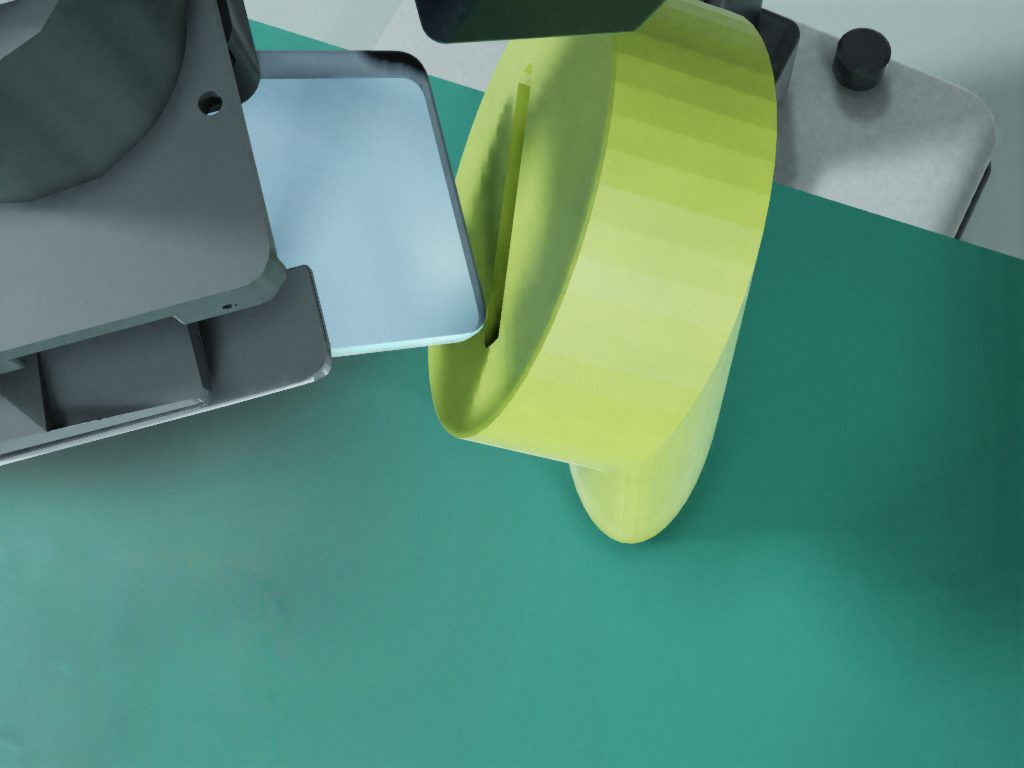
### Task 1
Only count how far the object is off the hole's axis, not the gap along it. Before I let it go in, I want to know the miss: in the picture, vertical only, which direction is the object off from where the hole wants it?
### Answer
Down

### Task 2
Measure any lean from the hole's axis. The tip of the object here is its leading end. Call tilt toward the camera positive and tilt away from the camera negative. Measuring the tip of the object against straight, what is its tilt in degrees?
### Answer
-17.7°

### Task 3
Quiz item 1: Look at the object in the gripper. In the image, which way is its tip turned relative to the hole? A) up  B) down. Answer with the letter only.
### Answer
A

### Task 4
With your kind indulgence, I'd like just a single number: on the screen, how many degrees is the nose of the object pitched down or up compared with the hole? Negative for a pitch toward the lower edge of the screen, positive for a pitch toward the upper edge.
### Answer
+16.1°
